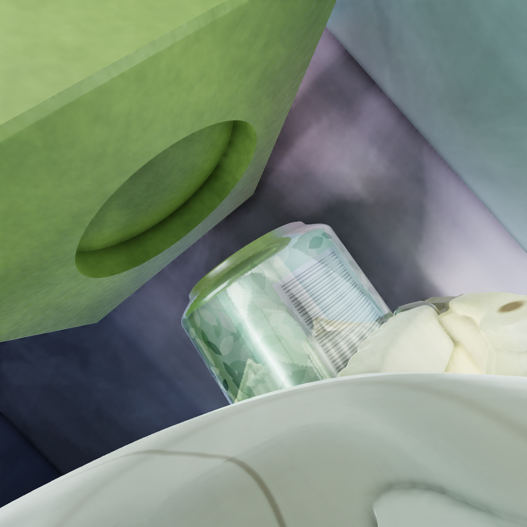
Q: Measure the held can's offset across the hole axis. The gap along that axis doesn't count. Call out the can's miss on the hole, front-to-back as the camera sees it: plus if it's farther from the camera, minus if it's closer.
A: +15.9 mm
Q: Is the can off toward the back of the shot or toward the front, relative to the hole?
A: Toward the back
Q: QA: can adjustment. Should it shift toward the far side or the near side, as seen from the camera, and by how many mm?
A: Near side, 15.9 mm
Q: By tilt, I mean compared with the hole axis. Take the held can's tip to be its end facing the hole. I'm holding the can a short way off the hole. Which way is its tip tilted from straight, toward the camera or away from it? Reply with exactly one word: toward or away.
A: away
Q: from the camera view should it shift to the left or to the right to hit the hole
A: to the left
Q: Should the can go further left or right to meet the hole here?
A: left
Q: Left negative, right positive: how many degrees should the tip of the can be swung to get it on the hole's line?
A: -9°
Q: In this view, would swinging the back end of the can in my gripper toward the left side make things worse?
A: Yes
